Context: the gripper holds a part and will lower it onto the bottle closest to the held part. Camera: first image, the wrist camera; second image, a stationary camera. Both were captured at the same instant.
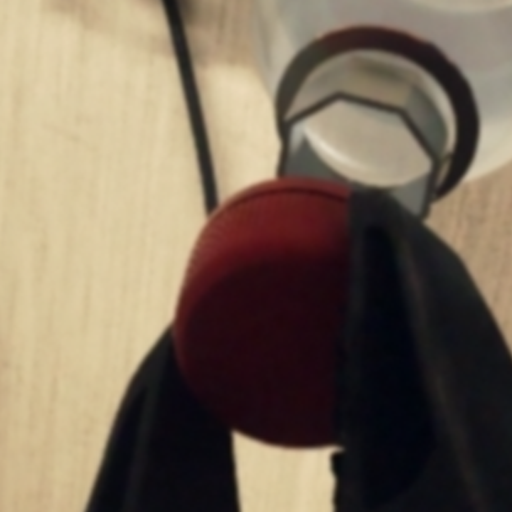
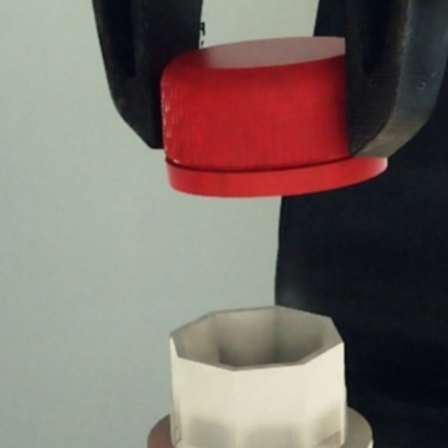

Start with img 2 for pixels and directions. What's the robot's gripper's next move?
Swing the part's back end 3° right and 6° toward the camera, pivoting on its leading end. Shift the part 4.0 mm left. Then push it straight on.
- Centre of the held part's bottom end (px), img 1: x=304, y=280
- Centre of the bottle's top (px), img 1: x=355, y=169
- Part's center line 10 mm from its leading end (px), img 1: x=296, y=323
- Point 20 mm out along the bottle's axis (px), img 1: x=327, y=238
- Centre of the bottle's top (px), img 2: x=255, y=337
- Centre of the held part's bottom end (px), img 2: x=277, y=172
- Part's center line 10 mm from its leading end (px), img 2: x=271, y=102
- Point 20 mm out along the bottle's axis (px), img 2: x=250, y=206
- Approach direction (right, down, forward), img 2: [0.03, 0.93, 0.36]
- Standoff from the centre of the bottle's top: 25.1 mm
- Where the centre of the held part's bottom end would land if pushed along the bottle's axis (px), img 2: x=283, y=338
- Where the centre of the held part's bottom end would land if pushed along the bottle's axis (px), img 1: x=342, y=188
